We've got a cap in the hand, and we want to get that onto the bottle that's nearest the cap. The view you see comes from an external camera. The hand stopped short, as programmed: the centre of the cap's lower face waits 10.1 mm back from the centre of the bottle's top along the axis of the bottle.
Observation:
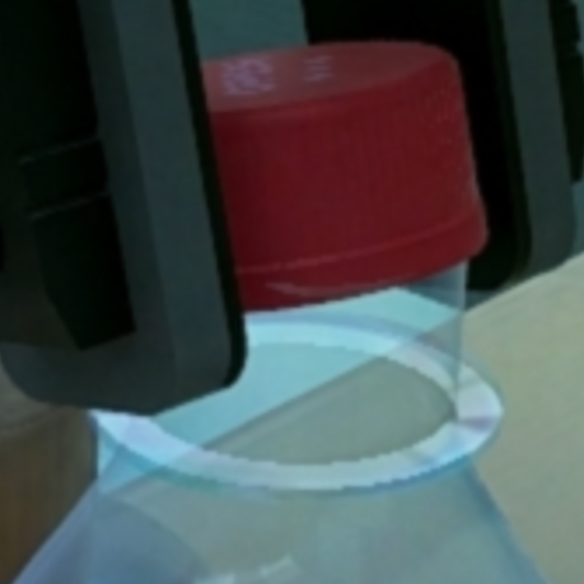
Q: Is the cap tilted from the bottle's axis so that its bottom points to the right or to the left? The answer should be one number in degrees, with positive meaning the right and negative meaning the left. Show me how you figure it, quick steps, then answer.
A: Bottom at [301, 264]
10 mm back along its center line: [283, 139]
If it were straight, that would be at [307, 145]
The difference has a component of 25.0 px to the left
At about 13.23 px/mm, that's 25.0 / 13.23 = 1.9 mm
Its tail end leans asin(1.9 / 10) = 11° that way, so its bottom points to the right
=> 11
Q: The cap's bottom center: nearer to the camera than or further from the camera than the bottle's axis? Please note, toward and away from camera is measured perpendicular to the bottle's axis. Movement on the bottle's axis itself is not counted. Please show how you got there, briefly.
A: Bottom at [301, 264], bottle at [298, 391]
Gap along the axis ≈ 10.1 mm
Pushed straight on, it lands at [296, 382]
Its miss has a component of 9.1 px further from the camera
Scale that way ≈ 5.6 px/mm
Offset = 9.1 / 5.6 = 1.6 mm
=> Further
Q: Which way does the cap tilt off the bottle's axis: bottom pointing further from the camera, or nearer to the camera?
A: Nearer
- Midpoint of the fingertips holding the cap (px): [288, 244]
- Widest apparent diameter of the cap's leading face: 379 px
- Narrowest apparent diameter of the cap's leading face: 82 px
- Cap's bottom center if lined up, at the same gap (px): [303, 273]
